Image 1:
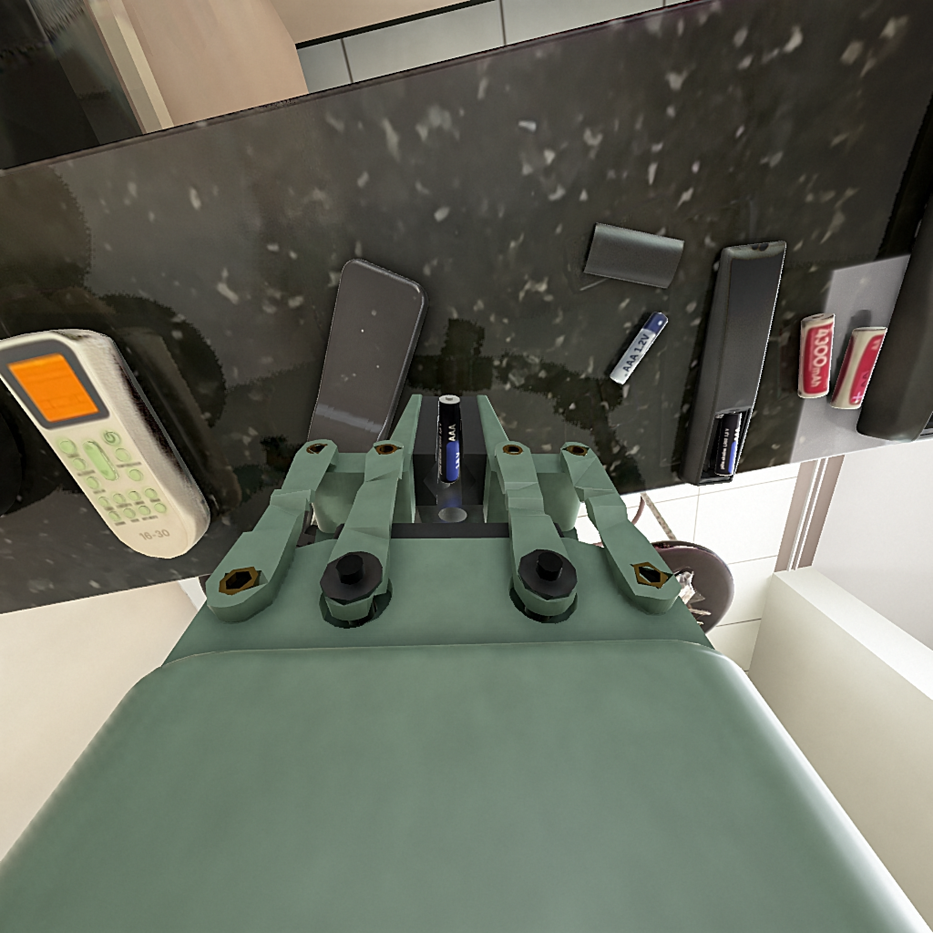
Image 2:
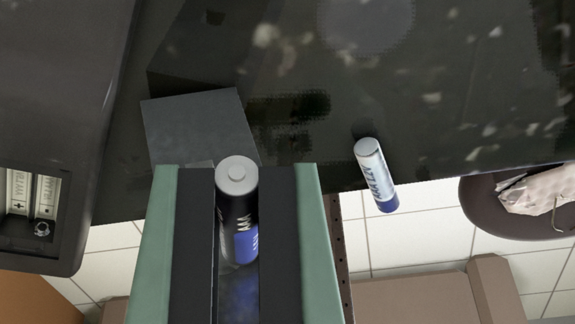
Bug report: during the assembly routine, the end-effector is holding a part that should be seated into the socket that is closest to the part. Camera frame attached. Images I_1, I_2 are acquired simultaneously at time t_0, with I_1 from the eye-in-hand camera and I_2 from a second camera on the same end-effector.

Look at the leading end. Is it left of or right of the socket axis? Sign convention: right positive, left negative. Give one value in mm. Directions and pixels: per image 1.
5
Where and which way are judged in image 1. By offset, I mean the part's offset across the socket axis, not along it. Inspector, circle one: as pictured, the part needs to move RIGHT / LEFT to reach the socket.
Left
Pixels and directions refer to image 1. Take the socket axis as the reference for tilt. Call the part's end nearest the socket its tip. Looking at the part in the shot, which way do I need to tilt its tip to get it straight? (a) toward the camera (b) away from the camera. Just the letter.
a
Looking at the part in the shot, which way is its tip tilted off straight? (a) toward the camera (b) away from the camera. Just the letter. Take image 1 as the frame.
b
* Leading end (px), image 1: (448, 478)
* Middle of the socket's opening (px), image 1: (438, 483)
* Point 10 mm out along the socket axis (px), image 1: (438, 466)
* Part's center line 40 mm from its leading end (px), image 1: (449, 405)
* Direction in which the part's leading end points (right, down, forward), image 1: [-0.04, 0.83, 0.56]
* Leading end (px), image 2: (240, 249)
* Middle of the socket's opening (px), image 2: (221, 254)
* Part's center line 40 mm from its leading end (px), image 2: (237, 181)
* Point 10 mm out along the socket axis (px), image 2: (220, 235)
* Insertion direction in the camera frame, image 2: [-0.07, 0.63, 0.77]
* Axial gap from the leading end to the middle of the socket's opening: 3 mm
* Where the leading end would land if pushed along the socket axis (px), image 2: (240, 254)
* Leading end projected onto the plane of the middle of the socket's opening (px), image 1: (448, 483)
